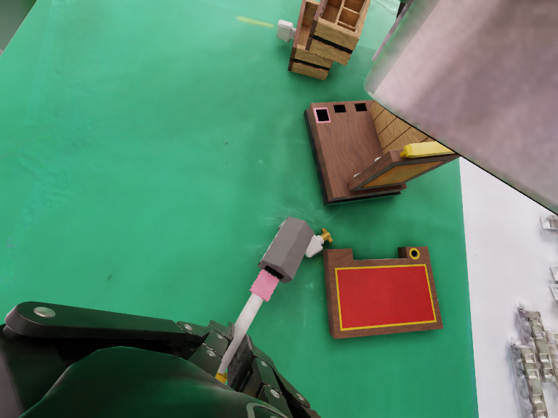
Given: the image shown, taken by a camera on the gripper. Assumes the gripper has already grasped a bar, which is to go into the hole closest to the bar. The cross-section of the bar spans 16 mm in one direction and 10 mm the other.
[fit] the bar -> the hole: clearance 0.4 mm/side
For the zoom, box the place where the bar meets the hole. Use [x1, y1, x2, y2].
[200, 250, 310, 360]
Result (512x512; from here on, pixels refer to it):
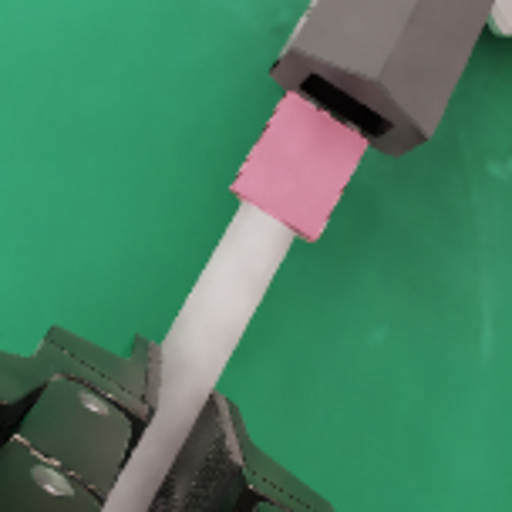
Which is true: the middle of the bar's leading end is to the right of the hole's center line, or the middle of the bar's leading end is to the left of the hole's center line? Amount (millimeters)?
Left, 2.1 mm
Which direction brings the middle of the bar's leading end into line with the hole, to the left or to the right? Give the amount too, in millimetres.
Right, 2.1 mm
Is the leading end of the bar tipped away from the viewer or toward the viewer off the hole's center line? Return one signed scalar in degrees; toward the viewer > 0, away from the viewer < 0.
10
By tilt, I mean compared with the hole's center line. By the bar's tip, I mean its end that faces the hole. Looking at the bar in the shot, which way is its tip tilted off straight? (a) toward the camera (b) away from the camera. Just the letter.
a
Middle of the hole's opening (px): (345, 106)
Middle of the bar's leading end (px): (325, 117)
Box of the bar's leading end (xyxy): [282, 88, 370, 144]
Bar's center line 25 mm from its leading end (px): (246, 258)
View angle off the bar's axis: 81 degrees
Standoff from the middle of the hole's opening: 3.7 mm
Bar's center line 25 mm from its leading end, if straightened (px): (249, 256)
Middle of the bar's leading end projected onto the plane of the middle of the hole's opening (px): (335, 98)
